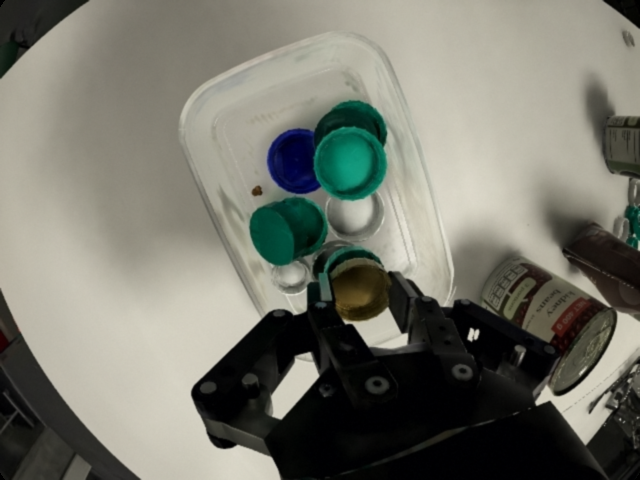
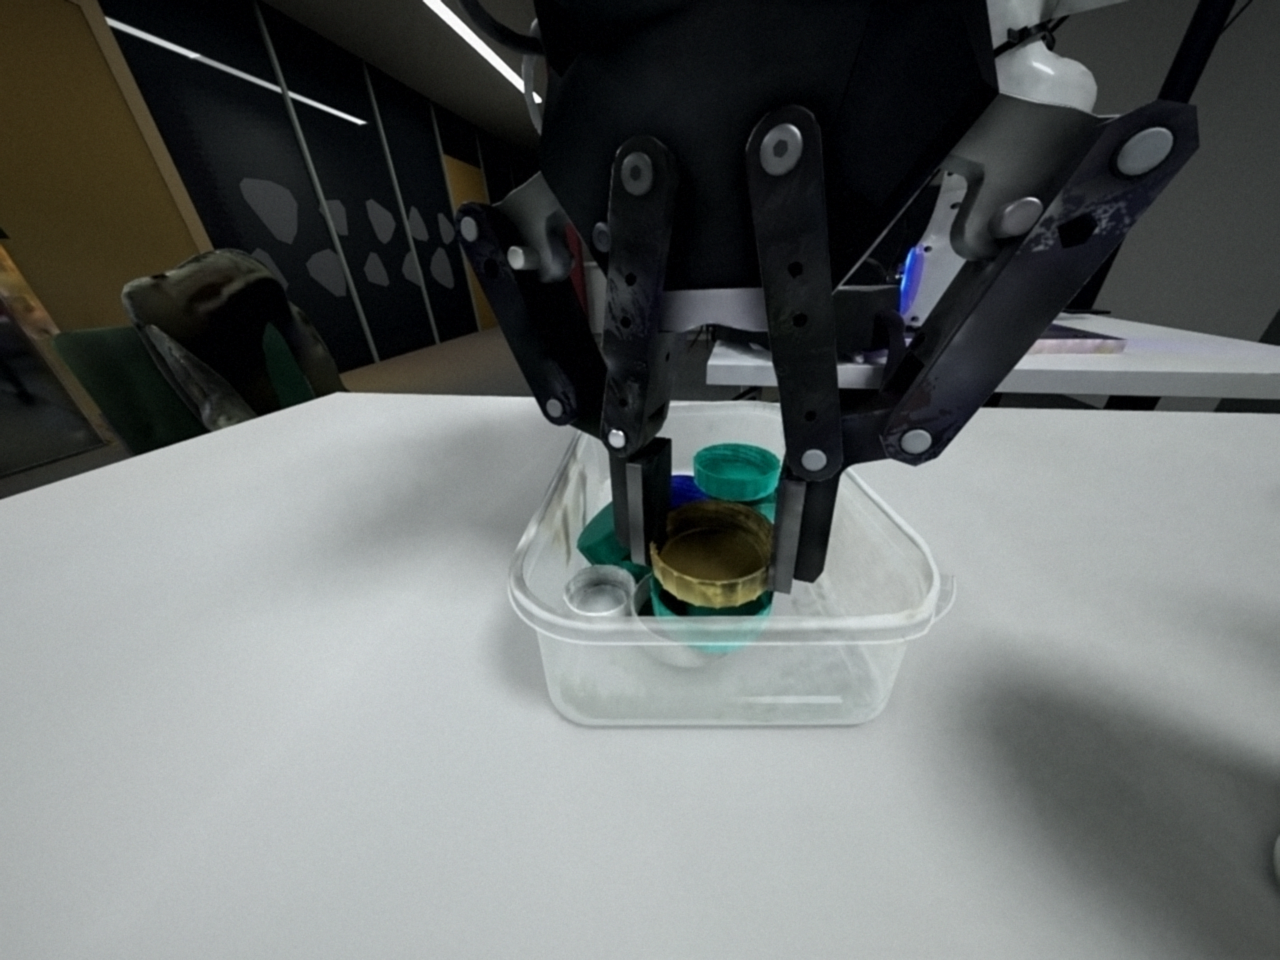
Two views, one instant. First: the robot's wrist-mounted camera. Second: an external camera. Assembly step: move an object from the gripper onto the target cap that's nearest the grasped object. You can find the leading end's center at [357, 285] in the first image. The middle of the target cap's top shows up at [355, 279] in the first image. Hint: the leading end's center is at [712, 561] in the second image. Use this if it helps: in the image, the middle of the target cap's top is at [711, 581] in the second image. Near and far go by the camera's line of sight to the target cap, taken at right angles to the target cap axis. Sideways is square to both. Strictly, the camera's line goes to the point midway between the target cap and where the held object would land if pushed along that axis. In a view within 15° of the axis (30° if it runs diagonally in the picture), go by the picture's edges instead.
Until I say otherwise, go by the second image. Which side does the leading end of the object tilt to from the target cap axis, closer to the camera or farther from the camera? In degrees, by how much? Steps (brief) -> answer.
Leading end at [712, 561]
10 mm back along its center line: [712, 538]
If it were straight, that would be at [713, 536]
The difference has a component of 1.5 px closer to the camera
At about 1.86 px/mm, that's 1.5 / 1.86 = 0.8 mm
Its back end leans asin(0.8 / 10) = 5° that way, so its leading end points farther from the camera
=> Farther, 5°
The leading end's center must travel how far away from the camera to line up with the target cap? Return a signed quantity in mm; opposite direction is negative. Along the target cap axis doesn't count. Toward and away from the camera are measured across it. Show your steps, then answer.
The second image: leading end at [712, 561], target cap at [711, 581]
The first image: leading end at [357, 285], target cap at [355, 279]
Let g be the gap along the axis, d the offset away from the second image's camera, and s the offset to the right in the second image
s ≈ 0.0 mm
In the second image it looks 6.1 mm out along the axis: 0.75 g + 0.66 d = 6.1
In the first image it looks 3.9 mm out along the axis: 0.46 g - 0.88 d + 0.16 s = 3.9
Solving: g = 8.2 mm, d = -0.1 mm
=> 0.1
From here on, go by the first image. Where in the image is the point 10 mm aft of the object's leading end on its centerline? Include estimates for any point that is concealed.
[360, 294]
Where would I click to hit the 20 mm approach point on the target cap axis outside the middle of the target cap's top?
[361, 294]
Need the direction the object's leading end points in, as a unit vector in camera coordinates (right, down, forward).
[-0.04, -0.37, 0.93]
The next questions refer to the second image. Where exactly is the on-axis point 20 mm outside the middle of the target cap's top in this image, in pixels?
[714, 532]
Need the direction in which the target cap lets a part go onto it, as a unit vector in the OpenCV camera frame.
[0.05, 0.88, 0.46]
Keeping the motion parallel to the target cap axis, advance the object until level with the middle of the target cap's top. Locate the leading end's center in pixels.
[711, 581]
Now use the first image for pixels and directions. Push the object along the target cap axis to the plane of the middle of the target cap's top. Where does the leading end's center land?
[355, 279]
